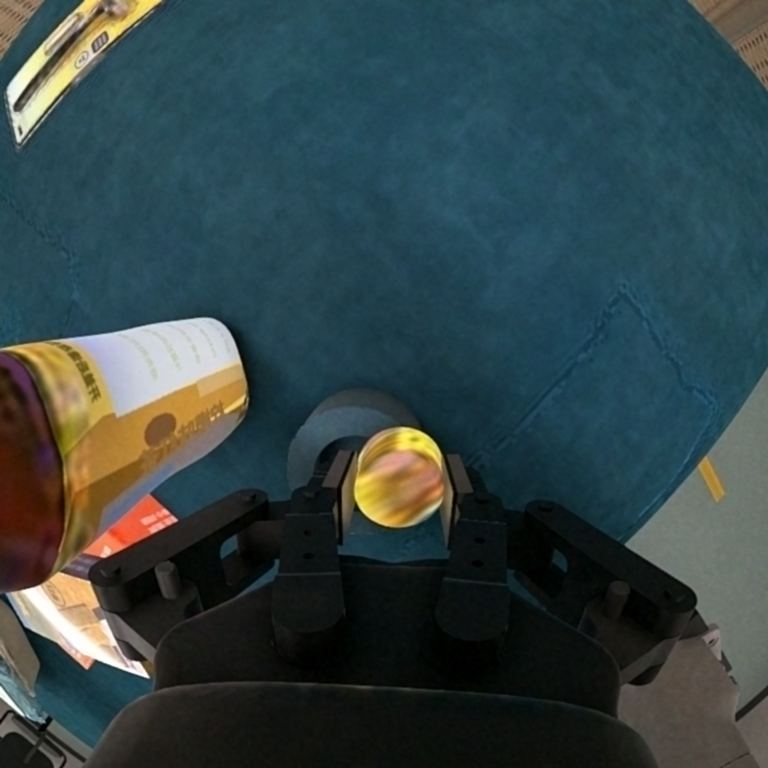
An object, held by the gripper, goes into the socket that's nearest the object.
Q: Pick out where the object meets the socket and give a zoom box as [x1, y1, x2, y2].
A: [190, 280, 510, 600]
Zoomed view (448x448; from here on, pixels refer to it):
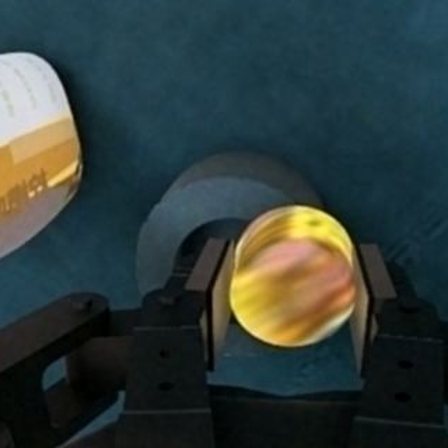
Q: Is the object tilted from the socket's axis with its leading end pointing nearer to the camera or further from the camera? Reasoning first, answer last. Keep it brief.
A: If it were straight, the object would be seen about 24° from end-on
It's seen about 28° from end-on
Its rear end leans 28 - 24 = 4° further from the camera, so its leading end points nearer to the camera
Answer: Nearer
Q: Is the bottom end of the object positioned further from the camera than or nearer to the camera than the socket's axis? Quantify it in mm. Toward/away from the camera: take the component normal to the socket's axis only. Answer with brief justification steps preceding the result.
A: Leading end at (293, 258), socket at (231, 273)
Gap along the axis ≈ 13.1 mm
Pushed straight in, it lands at (294, 242)
Its miss has a component of 41.5 px nearer to the camera
Scale that way ≈ 2.81 px/mm
Offset = 41.5 / 2.81 = 14.8 mm
Answer: 14.8 mm nearer
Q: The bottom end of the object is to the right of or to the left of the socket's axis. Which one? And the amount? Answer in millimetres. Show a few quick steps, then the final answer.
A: Leading end at (293, 258), socket at (231, 273)
Gap along the axis ≈ 13.1 mm
Pushed straight in, it lands at (294, 242)
Its miss has a component of 57.0 px to the right
Scale that way ≈ 3.1 px/mm
Offset = 57.0 / 3.1 = 18.4 mm
Answer: 18.4 mm right
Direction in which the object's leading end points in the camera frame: [0.07, -0.29, 0.96]
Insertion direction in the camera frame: [0.05, -0.21, 0.98]
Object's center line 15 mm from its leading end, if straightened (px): (293, 280)
